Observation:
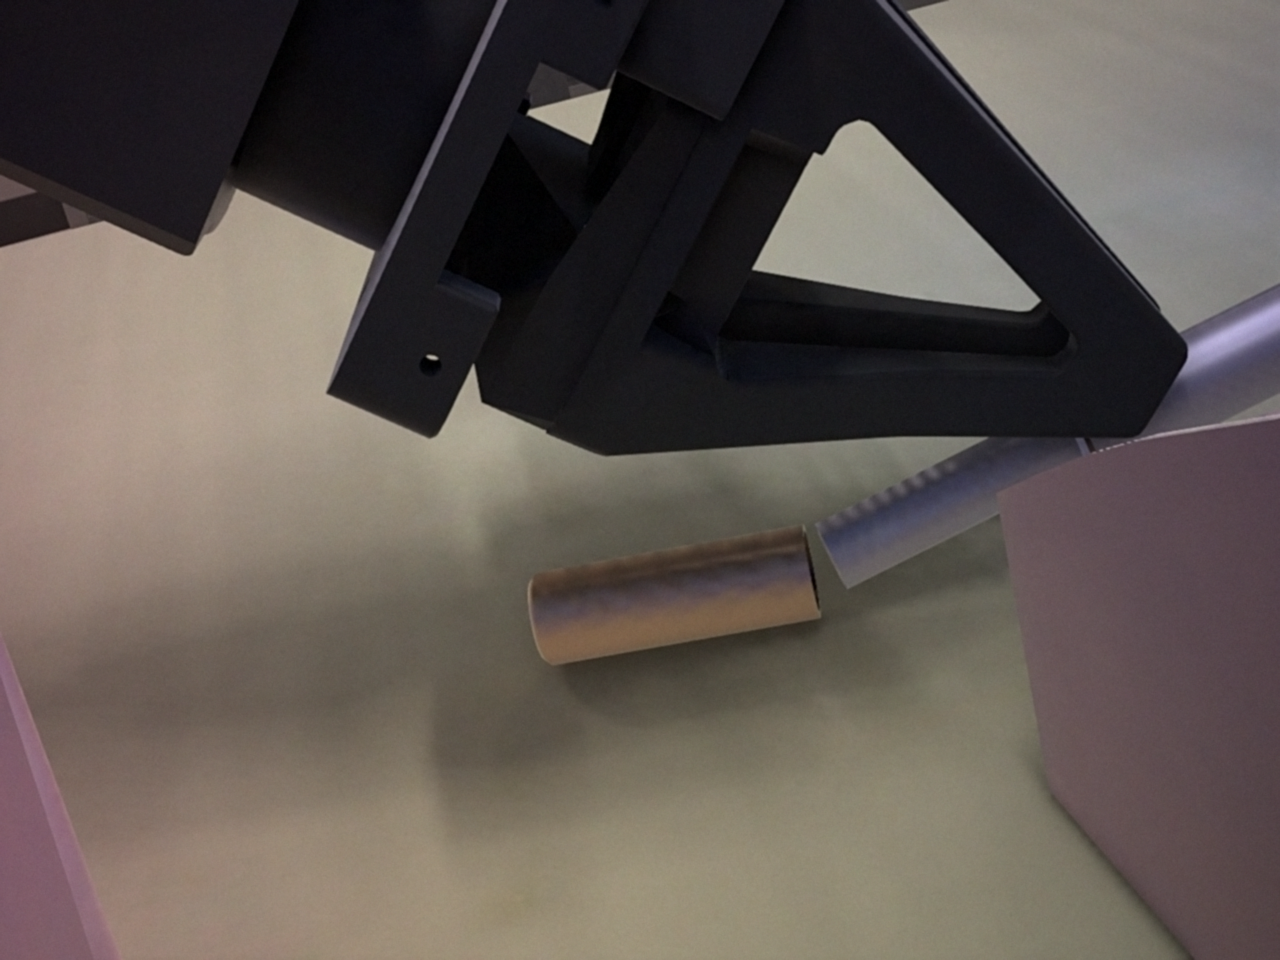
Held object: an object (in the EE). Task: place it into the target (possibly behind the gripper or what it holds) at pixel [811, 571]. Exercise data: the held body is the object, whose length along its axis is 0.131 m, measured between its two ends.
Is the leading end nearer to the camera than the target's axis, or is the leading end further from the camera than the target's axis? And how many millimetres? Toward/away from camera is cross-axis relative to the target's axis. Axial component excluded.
Hard to tell from this view: probably between 7.0 mm nearer and 3.0 mm further. A closer look or another angle would help.
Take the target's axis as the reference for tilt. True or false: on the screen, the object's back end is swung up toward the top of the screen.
True
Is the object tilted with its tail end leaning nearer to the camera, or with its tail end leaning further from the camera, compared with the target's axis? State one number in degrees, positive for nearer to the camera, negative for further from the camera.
-5
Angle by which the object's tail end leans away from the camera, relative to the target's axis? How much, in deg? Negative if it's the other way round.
5
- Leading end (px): [830, 556]
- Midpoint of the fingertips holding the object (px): [1150, 371]
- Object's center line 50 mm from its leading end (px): [1158, 395]
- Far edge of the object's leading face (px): [829, 558]
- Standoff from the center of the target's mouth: 2.9 mm
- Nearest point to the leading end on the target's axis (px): [832, 567]
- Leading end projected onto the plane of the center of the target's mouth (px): [809, 560]
